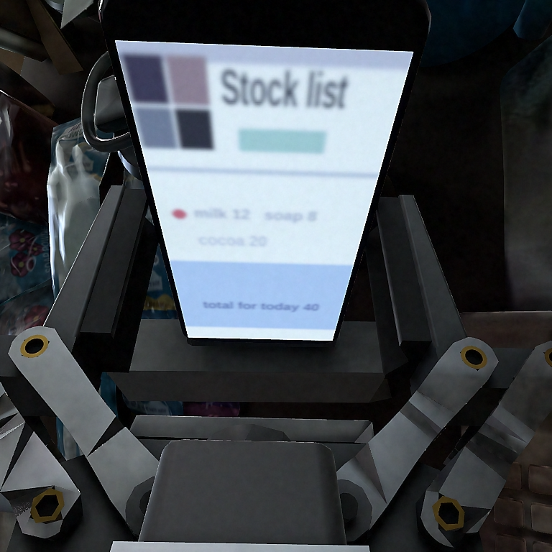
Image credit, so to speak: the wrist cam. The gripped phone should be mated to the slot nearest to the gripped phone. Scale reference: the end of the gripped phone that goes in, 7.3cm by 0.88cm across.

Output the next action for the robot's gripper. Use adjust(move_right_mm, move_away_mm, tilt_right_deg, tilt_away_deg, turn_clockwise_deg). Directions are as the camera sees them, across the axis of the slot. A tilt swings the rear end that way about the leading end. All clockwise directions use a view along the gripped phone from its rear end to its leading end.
adjust(1.6, 1.6, 0, -4, -1)
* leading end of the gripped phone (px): (260,336)
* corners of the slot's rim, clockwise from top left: (188,326), (339,327), (340,347), (186,345)
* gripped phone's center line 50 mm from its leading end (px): (261,275)
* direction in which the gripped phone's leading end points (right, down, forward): [-0.03, 0.59, 0.81]
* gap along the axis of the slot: 3.3 mm
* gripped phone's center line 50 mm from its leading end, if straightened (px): (260,282)
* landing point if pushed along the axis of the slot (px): (260,339)
